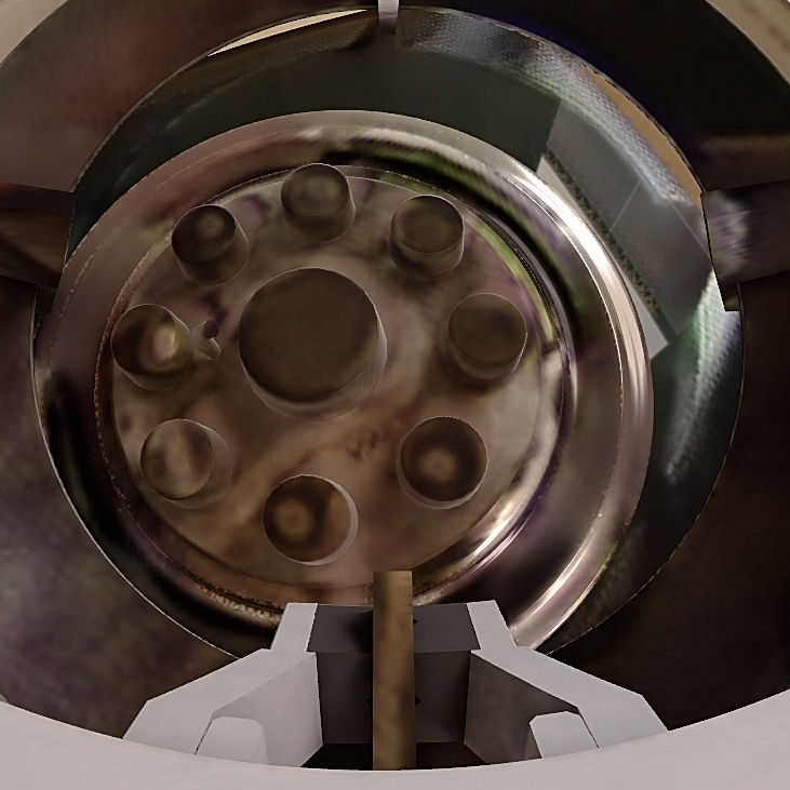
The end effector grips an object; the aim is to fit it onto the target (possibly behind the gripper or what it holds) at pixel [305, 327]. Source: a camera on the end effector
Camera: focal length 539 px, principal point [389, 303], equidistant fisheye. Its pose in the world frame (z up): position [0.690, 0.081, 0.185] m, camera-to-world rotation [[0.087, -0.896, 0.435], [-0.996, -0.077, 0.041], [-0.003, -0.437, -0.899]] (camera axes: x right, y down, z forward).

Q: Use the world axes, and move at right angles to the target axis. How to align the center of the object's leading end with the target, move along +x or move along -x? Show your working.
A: Move right ≈ -23.2 mm, along [0.28, -0.96, 0.00]
Move farther from the camera ≈ 5.0 mm, along [0.96, 0.28, 0.00]
x: -23.2 × 0.28 + 5.0 × 0.96 = -1.7 mm
So: -x
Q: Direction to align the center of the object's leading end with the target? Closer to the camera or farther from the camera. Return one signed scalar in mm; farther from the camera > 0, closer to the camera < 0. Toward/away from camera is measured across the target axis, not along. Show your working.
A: Bottom at [388, 304], target at [305, 327]
Gap along the axis ≈ 15.2 mm
Pushed straight on, it lands at [388, 328]
Its miss has a component of 16.1 px closer to the camera
Scale that way ≈ 3.24 px/mm
Offset = 16.1 / 3.24 = 5.0 mm
So: 5.0
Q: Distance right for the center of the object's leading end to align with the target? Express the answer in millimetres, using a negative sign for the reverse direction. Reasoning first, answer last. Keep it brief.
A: Bottom at [388, 304], target at [305, 327]
Gap along the axis ≈ 15.2 mm
Pushed straight on, it lands at [388, 328]
Its miss has a component of 82.0 px right
Scale that way ≈ 3.54 px/mm
Offset = 82.0 / 3.54 = 23.2 mm
So: -23.2
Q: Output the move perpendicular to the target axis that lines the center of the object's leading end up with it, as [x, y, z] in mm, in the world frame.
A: [-1.8, 23.6, 0.0]
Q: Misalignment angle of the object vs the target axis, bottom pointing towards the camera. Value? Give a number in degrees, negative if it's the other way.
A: -6
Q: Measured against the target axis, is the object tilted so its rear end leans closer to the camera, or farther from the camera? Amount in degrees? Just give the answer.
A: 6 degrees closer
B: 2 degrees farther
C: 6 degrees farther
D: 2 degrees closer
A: A
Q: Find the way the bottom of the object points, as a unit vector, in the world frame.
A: [0.11, 0.02, -0.99]
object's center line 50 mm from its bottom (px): [390, 206]
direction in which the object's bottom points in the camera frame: [-0.01, 0.34, 0.94]
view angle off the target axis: 25 degrees
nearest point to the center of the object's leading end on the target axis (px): [297, 303]
